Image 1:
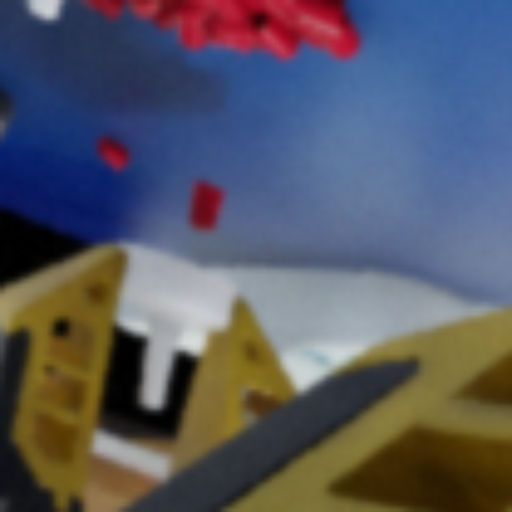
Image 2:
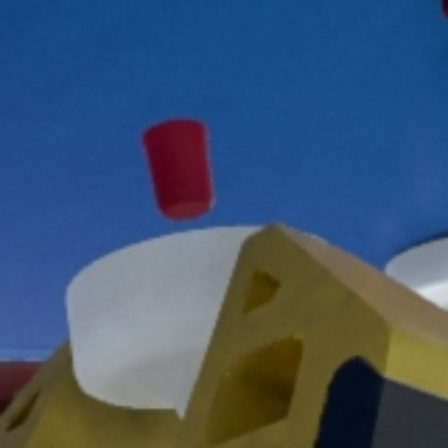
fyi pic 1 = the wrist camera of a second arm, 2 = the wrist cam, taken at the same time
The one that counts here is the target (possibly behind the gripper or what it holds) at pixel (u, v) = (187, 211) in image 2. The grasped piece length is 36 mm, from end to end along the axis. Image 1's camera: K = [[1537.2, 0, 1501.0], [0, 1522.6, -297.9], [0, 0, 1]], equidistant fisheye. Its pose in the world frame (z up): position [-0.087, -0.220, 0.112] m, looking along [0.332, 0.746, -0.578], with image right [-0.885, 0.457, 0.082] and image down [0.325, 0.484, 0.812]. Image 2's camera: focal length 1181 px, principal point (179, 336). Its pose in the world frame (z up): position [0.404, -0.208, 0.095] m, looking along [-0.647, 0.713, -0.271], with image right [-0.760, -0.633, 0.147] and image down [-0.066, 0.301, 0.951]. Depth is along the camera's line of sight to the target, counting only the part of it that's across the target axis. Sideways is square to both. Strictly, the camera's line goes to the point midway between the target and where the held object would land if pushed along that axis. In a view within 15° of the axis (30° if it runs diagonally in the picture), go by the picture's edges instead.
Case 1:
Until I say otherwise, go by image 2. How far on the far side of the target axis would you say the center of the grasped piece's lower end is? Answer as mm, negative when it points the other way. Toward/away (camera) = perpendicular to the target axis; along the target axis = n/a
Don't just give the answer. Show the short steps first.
Image 2: leading end at (202, 281), target at (187, 211)
Image 1: leading end at (177, 265), target at (200, 228)
Let g be the gap along the axis, d the offset away from image 2's camera, and s the offset to the right in image 2
s ≈ 0.4 mm
In image 2 it looks 8.3 mm out along the axis: 0.93 g + 0.37 d = 8.3
In image 1 it looks -4.1 mm across the axis (right is positive): 0.88 d - 0.47 s = -4.1
Solving: g = 10.7 mm, d = -4.4 mm
Final answer: -4.4
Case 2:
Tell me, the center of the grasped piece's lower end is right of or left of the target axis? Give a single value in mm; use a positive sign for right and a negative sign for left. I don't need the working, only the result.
0.4
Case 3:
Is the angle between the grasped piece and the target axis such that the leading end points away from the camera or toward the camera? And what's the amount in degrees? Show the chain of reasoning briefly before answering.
Leading end at (202, 281)
10 mm back along its center line: (214, 362)
If it were straight, that would be at (215, 362)
The difference has a component of 0.6 px toward the camera
At about 2.13 px/mm, that's 0.6 / 2.13 = 0.3 mm
Its back end leans asin(0.3 / 10) = 2° that way, so its leading end points away from the camera
Final answer: away, 2°
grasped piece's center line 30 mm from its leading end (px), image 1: (154, 384)
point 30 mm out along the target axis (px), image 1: (179, 346)
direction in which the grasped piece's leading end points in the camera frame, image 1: [-0.05, -0.82, 0.58]
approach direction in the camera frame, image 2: [-0.15, -0.95, 0.27]
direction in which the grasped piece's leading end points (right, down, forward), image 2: [-0.13, -0.95, 0.30]
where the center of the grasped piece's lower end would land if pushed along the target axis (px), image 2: (188, 197)
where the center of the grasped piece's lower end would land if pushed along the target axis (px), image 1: (185, 223)
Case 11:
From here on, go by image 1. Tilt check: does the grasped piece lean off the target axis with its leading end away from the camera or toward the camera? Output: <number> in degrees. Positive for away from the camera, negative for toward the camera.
-1
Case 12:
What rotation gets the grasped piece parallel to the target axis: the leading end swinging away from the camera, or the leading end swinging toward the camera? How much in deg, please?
away, 1°
